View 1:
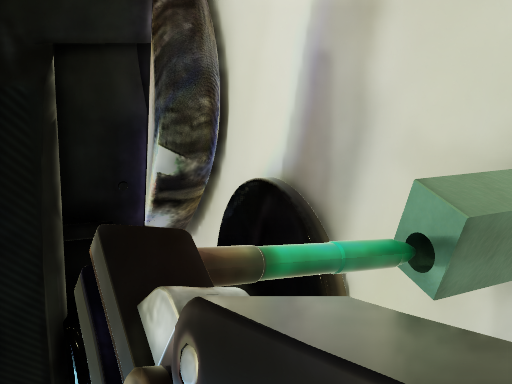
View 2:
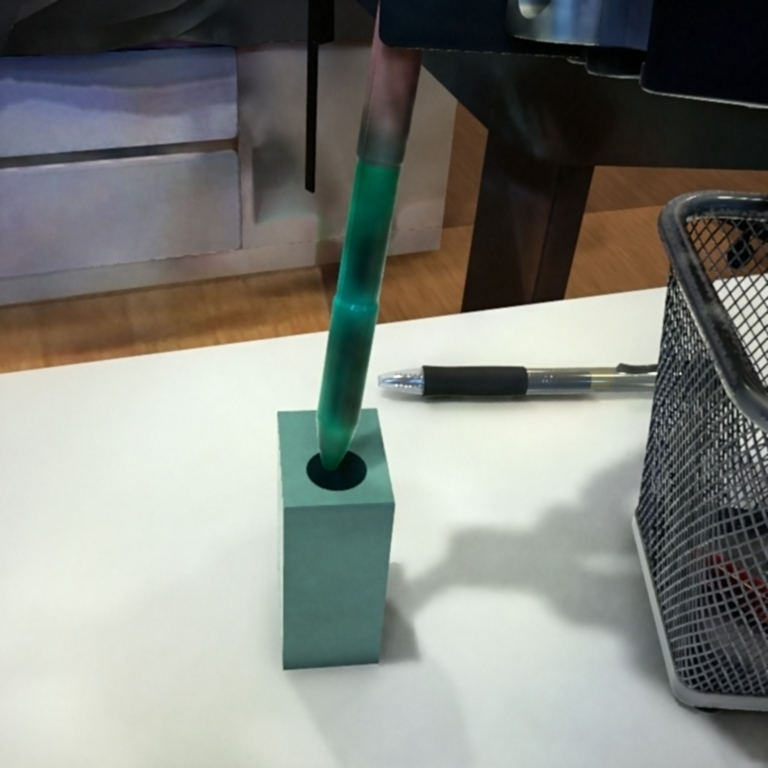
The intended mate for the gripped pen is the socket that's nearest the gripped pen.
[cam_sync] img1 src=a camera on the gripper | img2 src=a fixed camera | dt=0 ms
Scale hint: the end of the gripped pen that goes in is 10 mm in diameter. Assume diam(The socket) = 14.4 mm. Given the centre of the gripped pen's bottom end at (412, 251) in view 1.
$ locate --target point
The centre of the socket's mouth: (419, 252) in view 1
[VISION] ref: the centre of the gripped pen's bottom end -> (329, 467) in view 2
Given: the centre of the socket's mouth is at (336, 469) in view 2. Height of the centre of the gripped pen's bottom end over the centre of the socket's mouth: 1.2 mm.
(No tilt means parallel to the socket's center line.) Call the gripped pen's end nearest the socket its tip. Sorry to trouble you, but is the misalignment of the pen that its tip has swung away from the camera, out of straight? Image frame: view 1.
Yes
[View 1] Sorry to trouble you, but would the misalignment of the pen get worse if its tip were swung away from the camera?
Yes
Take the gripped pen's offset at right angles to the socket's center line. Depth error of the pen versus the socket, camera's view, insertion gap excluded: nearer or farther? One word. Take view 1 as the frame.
farther
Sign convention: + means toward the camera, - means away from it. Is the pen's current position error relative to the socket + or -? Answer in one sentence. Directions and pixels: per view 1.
The error is -.
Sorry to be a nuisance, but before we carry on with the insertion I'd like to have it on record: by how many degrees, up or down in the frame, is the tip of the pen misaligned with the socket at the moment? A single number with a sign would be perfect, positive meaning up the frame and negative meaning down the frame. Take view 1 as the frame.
-4°
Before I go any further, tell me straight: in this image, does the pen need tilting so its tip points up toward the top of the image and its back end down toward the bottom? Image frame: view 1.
Yes
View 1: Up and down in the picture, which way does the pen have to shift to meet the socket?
Down
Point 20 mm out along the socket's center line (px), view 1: (375, 261)
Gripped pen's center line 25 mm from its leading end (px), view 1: (368, 254)
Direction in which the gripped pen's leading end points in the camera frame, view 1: [0.78, 0.03, 0.63]
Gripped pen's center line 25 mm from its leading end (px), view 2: (344, 372)
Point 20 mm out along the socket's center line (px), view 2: (340, 404)
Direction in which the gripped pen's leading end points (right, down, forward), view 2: [-0.16, 0.89, 0.42]
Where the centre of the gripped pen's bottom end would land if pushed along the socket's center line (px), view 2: (329, 471)
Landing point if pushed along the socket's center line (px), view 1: (415, 251)
